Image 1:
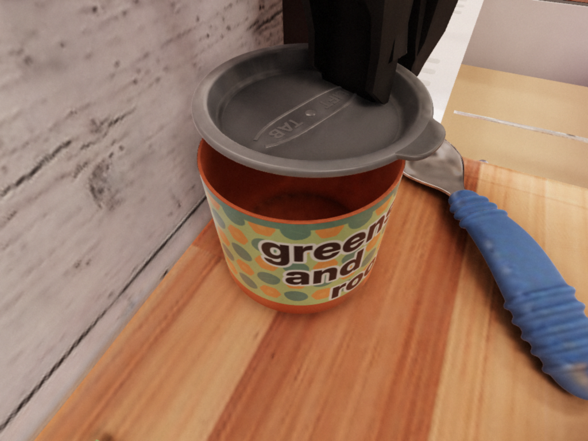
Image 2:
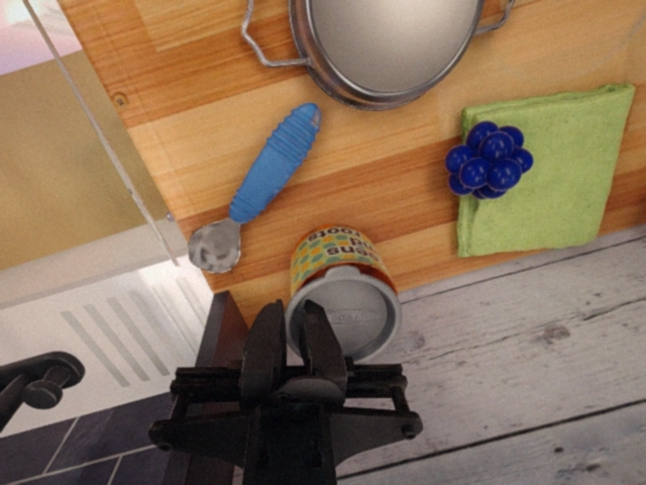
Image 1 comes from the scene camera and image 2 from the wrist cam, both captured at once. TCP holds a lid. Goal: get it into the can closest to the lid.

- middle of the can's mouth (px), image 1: [300, 144]
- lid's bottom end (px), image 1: [310, 114]
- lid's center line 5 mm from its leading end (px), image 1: [311, 98]
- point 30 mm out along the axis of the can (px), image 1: [301, 42]
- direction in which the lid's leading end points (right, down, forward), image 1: [0.00, 0.65, 0.76]
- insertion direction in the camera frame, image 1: [0.01, 0.65, 0.76]
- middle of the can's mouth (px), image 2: [345, 307]
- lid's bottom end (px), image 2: [341, 317]
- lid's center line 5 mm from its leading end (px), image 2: [342, 323]
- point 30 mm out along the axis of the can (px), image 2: [354, 344]
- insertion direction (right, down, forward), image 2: [-0.09, -0.45, 0.89]
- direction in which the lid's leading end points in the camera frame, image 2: [-0.08, -0.45, 0.89]
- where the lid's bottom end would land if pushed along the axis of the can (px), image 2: [339, 307]
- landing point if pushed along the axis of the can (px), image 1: [309, 139]

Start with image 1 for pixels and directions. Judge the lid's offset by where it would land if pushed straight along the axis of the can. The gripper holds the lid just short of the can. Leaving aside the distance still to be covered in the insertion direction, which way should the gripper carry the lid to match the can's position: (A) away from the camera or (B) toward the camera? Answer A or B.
B

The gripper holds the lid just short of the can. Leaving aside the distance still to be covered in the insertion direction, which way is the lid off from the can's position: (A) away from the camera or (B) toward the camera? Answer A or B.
A

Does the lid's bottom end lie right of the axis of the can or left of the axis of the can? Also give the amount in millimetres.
right, 2.8 mm

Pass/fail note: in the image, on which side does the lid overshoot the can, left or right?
Right

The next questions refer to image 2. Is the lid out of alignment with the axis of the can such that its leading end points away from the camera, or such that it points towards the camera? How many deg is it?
0°
